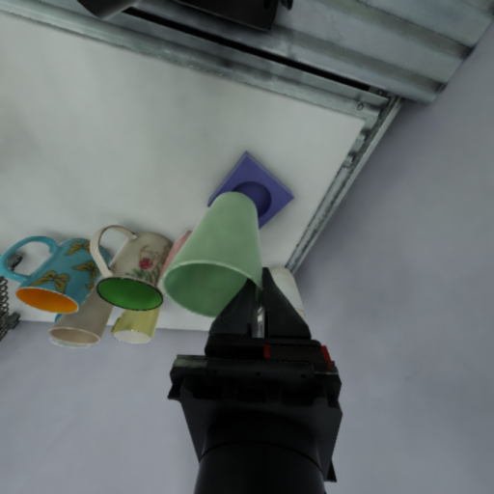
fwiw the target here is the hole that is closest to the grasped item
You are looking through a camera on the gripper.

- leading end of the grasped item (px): (234, 211)
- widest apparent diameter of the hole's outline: 43 px
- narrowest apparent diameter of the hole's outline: 38 px
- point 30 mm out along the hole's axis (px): (250, 212)
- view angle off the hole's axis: 30.4°
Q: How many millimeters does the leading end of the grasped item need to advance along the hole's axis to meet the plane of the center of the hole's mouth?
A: Unclear at this size: roughly 35 to 66 mm. A closer look would settle it.
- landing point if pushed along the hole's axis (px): (235, 195)
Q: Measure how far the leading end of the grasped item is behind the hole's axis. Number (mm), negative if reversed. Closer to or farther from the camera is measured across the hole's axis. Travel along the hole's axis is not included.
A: -12.4
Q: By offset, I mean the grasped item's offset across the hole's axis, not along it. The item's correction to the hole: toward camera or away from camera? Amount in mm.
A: Away from camera, 12.4 mm.
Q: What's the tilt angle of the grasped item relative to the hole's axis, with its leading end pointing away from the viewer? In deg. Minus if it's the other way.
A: 0.0
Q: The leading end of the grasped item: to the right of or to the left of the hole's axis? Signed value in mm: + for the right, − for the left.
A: -22.7
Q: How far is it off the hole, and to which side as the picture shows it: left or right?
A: 22.7 mm to the left
